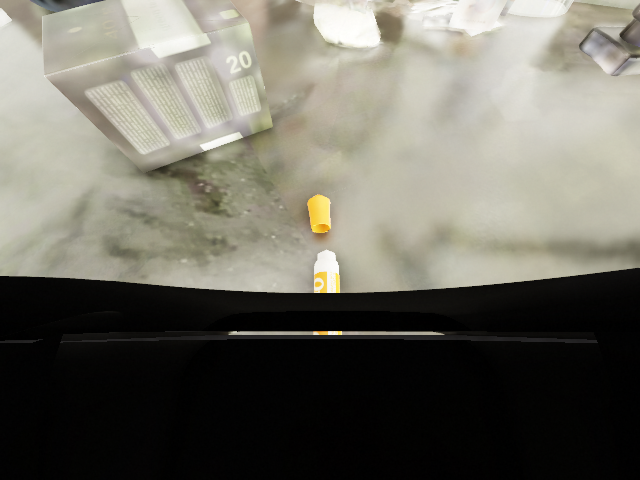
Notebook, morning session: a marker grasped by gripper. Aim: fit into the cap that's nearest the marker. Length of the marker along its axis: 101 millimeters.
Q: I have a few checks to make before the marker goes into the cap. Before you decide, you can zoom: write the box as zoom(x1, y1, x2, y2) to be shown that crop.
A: zoom(260, 170, 380, 290)
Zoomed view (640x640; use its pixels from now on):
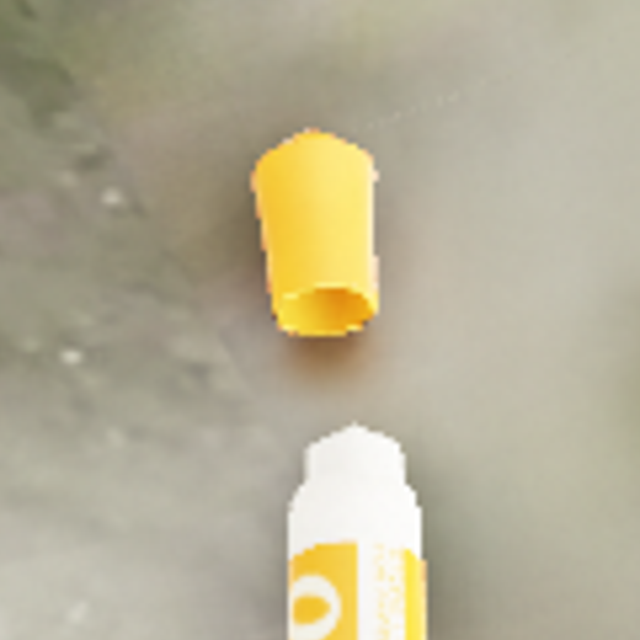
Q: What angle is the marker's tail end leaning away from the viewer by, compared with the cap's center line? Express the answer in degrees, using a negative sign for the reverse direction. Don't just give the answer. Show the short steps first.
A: If it were straight, the marker would be seen about 67° from end-on
It's seen about 62° from end-on
Its tail end leans 67 - 62 = 5° toward the viewer, so its leading end points away from the viewer
=> -5
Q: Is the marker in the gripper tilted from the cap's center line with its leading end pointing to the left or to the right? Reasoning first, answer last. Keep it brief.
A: Leading end at (353, 426)
20 mm back along its center line: (356, 567)
If it were straight, that would be at (366, 571)
The difference has a component of 10.2 px to the left
At about 7.91 px/mm, that's 10.2 / 7.91 = 1.3 mm
Its tail end leans asin(1.3 / 20) = 4° that way, so its leading end points to the right
=> Right
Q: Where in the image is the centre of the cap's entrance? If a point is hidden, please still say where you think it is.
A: (324, 311)
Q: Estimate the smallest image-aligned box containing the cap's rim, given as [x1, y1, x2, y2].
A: [278, 287, 371, 333]
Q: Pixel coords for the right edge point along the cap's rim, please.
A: (372, 307)
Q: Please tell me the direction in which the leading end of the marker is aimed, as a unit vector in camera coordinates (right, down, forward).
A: [0.00, -0.86, 0.50]
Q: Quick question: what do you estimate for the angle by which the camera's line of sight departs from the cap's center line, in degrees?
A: 61
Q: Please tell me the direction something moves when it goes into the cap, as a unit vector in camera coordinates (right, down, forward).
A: [-0.07, -0.90, 0.44]
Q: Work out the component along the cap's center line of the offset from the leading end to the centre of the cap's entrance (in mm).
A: 19.6
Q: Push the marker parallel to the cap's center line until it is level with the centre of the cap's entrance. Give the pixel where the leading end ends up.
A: (342, 299)
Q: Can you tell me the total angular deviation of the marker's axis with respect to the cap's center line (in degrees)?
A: 6
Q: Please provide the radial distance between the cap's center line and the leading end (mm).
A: 3.9
